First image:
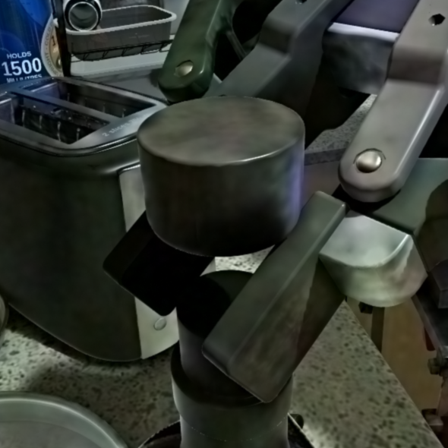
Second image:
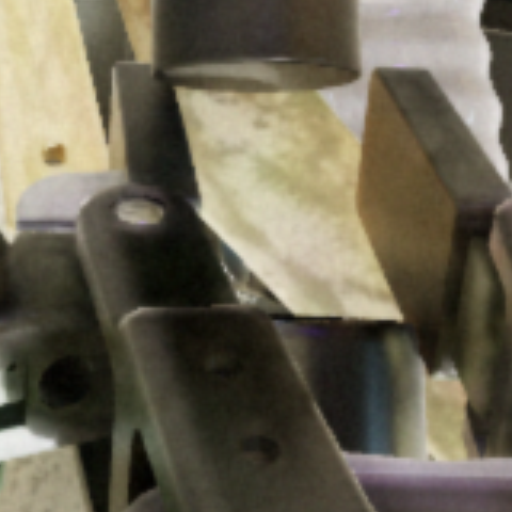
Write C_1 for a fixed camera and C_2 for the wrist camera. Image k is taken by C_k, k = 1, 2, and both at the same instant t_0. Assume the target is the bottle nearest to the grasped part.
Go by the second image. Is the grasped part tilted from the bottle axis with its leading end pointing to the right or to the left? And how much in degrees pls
0°
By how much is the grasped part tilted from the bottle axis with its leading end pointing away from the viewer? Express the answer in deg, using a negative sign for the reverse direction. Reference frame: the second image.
0
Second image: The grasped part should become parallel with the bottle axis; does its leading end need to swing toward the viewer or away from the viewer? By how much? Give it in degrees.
0°
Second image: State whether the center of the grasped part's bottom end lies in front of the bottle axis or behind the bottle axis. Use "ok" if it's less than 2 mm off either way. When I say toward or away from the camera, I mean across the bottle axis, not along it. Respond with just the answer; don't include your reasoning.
Behind
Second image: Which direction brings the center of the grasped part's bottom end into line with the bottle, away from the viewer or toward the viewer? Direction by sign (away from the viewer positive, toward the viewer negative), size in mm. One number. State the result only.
-5
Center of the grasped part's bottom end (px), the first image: (223, 213)
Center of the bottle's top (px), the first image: (229, 301)
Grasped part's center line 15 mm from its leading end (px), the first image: (220, 144)
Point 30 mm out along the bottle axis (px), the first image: (225, 187)
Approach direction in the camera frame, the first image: [0.06, 0.87, 0.49]
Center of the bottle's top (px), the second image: (255, 78)
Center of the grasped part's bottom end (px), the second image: (286, 317)
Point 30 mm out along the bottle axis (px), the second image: (260, 342)
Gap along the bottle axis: 27 mm
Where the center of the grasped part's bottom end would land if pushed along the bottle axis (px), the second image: (281, 84)
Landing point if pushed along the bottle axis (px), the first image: (227, 318)
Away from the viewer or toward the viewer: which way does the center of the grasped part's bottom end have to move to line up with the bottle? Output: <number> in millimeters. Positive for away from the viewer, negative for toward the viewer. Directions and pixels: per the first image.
+5
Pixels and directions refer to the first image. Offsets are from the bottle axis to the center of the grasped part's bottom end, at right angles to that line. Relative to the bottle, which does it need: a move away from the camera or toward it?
away
